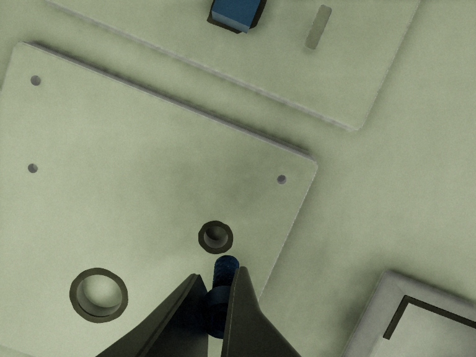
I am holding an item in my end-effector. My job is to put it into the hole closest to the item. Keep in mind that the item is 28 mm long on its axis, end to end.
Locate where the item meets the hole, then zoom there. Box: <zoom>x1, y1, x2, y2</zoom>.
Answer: <zoom>160, 197, 320, 357</zoom>
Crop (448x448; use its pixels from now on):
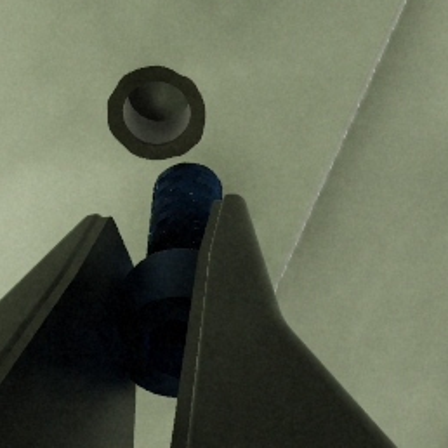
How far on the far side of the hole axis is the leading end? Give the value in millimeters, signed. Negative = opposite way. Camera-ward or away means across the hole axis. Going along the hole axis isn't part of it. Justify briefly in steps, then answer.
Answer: Leading end at (187, 189), hole at (156, 114)
Gap along the axis ≈ 12.2 mm
Pushed straight in, it lands at (189, 152)
Its miss has a component of 35.9 px further from the camera
Scale that way ≈ 7.31 px/mm
Offset = 35.9 / 7.31 = 4.9 mm
Answer: 4.9
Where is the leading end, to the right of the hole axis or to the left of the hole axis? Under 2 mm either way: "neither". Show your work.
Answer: Leading end at (187, 189), hole at (156, 114)
Gap along the axis ≈ 12.2 mm
Pushed straight in, it lands at (189, 152)
Its miss has a component of 35.9 px to the right
Scale that way ≈ 7.7 px/mm
Offset = 35.9 / 7.7 = 4.7 mm
Answer: right
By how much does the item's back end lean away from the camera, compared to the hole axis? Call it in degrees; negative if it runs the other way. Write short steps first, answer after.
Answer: If it were straight, the item would be seen about 23° from end-on
It's seen about 34° from end-on
Its back end leans 34 - 23 = 11° further from the camera, so its leading end points nearer to the camera
Answer: 11
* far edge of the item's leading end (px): (185, 218)
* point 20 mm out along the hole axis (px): (149, 172)
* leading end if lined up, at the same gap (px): (152, 147)
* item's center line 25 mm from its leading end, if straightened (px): (183, 286)
